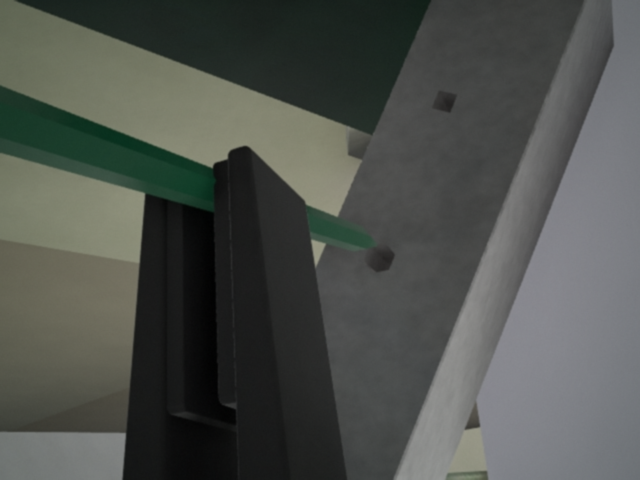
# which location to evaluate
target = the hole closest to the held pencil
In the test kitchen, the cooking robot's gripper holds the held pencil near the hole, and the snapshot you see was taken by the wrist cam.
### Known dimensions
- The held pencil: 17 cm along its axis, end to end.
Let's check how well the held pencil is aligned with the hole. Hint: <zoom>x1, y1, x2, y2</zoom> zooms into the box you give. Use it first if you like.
<zoom>320, 180, 420, 280</zoom>
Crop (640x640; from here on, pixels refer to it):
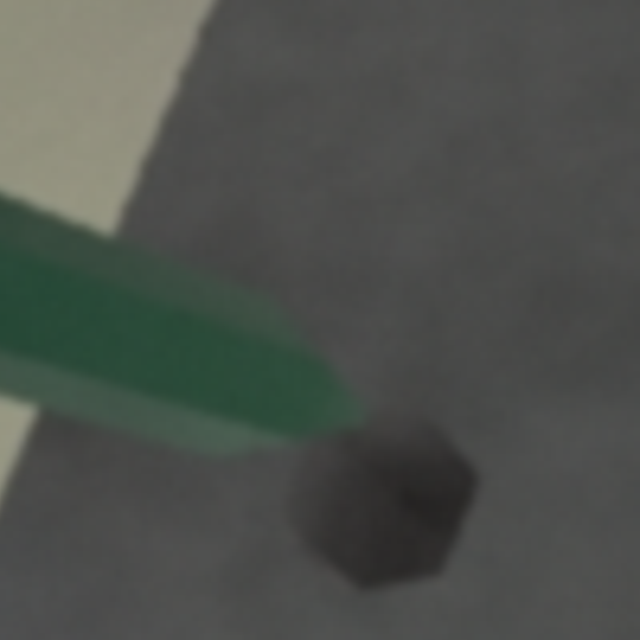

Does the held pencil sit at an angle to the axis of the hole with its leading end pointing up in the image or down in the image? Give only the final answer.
up

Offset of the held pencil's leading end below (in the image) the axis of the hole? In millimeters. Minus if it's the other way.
-3.4

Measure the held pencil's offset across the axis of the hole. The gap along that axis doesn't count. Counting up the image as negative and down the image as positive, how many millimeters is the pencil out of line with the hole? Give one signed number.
-3.4 mm

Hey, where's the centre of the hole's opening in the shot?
[376, 498]

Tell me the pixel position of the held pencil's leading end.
[357, 415]

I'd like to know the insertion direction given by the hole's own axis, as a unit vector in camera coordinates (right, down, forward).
[0.37, 0.29, 0.88]

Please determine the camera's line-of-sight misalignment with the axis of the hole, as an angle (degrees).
24

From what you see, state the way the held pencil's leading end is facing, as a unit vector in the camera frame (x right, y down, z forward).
[0.35, 0.10, 0.93]

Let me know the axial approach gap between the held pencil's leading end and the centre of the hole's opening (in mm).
2.1

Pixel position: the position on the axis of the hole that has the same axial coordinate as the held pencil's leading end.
[363, 485]

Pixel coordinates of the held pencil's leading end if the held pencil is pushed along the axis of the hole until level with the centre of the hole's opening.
[371, 428]
